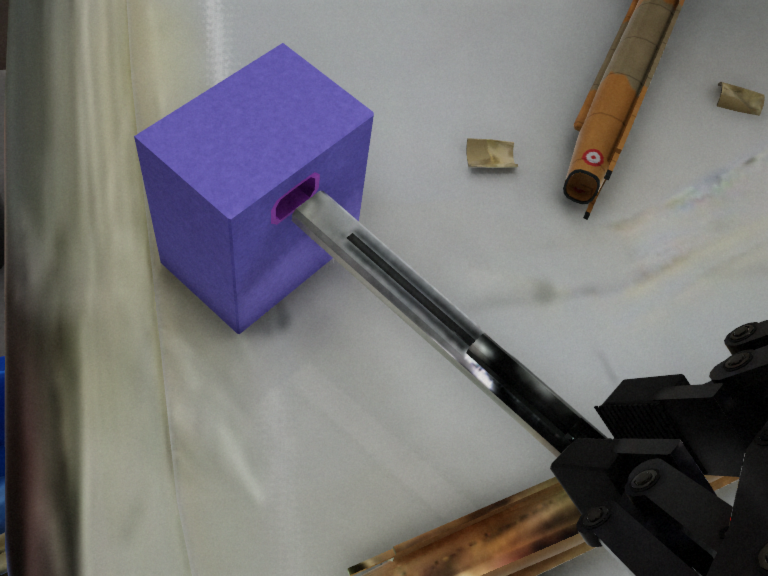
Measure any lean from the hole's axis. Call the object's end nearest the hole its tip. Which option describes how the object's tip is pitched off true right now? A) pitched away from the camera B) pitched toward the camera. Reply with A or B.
B
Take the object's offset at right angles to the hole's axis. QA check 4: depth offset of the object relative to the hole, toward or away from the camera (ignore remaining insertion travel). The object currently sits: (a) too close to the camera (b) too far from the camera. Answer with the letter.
a
